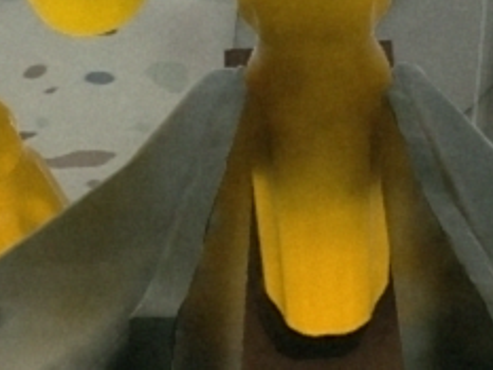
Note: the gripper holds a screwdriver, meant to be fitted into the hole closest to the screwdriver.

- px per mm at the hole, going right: 6.7
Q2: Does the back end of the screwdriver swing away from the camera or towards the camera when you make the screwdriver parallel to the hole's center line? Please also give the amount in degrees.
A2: towards, 9 deg
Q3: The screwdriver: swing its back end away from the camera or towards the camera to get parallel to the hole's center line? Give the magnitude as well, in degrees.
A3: towards, 9 deg
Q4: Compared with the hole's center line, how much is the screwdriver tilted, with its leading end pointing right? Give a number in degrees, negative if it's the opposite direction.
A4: -1
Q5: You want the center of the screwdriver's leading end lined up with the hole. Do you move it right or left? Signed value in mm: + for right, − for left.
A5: -1.8
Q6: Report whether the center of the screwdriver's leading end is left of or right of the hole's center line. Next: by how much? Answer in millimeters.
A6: right, 1.8 mm
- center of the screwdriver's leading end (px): x=327, y=285
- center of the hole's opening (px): x=316, y=297
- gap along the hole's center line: 4.1 mm
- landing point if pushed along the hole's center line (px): x=327, y=295
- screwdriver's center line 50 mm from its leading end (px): x=317, y=64
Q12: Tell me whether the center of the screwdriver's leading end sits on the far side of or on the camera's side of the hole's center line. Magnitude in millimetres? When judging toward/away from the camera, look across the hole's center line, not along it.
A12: far side, 0.1 mm
